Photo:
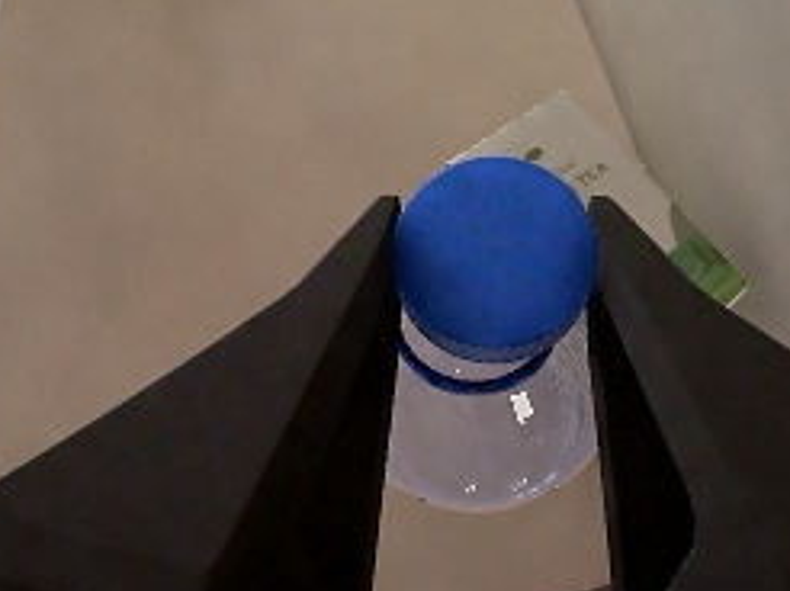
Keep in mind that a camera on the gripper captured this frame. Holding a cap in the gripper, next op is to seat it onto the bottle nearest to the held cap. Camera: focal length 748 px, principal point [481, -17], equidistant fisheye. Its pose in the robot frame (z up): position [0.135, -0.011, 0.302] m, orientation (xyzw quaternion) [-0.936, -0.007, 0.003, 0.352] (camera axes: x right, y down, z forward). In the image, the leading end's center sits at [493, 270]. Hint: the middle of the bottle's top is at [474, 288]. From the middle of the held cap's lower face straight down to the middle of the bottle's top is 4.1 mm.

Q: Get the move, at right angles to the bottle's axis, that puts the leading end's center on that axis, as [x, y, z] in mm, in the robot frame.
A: [-3.0, -1.8, 0.0]

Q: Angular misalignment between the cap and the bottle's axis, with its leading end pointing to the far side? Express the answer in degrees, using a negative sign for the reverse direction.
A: +5

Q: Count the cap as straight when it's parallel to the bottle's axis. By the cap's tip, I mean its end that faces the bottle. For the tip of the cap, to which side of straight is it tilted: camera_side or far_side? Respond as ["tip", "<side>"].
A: ["tip", "far_side"]

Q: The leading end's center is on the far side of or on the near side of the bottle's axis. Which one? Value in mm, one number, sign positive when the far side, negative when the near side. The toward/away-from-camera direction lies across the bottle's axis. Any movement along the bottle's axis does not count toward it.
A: +2

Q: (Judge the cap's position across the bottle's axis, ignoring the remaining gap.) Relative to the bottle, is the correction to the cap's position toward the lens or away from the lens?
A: Toward the lens

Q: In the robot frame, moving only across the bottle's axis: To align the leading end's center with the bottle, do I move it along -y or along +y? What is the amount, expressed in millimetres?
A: -y, 2 mm
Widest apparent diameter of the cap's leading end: 194 px
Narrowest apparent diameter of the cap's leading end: 183 px
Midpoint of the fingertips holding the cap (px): [494, 226]
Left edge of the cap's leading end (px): [396, 268]
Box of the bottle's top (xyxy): [393, 215, 555, 366]
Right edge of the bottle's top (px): [557, 288]
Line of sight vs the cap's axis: 15°
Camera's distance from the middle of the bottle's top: 11.9 cm
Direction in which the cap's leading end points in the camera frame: [0.00, 0.59, 0.80]
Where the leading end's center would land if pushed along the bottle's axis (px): [493, 278]
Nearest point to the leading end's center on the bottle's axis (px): [474, 280]
